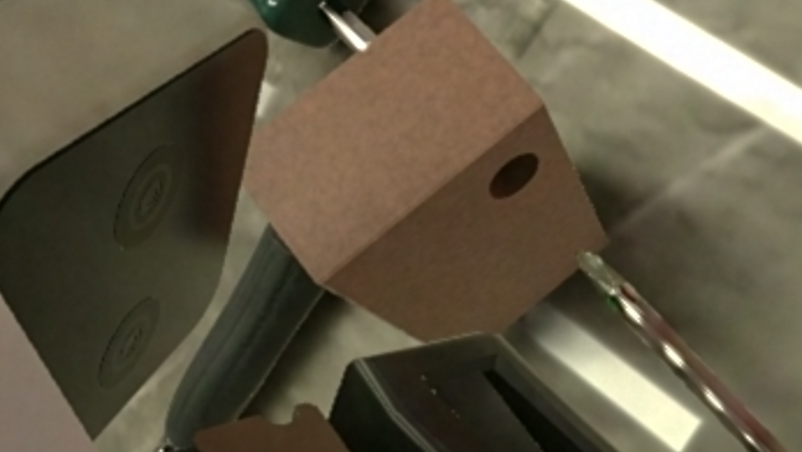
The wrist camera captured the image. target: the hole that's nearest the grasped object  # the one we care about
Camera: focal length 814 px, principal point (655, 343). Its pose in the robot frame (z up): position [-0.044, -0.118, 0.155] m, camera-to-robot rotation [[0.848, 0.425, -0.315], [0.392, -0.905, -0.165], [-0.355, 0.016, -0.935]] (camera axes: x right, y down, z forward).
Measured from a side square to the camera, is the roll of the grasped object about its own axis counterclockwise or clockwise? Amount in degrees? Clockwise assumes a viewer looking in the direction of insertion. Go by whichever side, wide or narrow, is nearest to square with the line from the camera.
Unclear from this view: probably between 20 degrees clockwise and 20 degrees counterclockwise. A closer look or another angle would help.

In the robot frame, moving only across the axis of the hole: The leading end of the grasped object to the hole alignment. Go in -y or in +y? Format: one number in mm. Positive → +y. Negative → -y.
+1

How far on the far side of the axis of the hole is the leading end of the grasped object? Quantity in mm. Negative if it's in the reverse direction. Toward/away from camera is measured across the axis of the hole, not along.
+3

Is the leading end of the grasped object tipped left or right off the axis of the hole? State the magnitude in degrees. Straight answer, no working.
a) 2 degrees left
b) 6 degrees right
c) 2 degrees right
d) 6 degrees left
a

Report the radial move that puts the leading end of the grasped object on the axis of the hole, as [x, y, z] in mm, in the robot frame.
[0.4, 1.0, 2.9]

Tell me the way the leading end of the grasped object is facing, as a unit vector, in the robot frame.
[-0.94, 0.33, -0.02]

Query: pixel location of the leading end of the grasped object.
(578, 251)

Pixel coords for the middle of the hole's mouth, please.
(514, 176)

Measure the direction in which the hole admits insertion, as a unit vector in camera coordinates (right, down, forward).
[-0.64, -0.73, 0.23]

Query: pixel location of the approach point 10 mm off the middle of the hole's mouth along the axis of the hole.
(552, 219)

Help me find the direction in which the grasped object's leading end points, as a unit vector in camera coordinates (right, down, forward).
[-0.66, -0.70, 0.27]

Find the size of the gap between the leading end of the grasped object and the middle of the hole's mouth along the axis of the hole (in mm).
16

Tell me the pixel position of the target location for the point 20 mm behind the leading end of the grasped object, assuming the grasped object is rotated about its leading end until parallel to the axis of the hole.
(658, 343)

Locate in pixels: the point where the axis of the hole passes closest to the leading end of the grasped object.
(574, 245)

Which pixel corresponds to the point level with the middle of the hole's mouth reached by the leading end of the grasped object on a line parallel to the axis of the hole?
(519, 184)
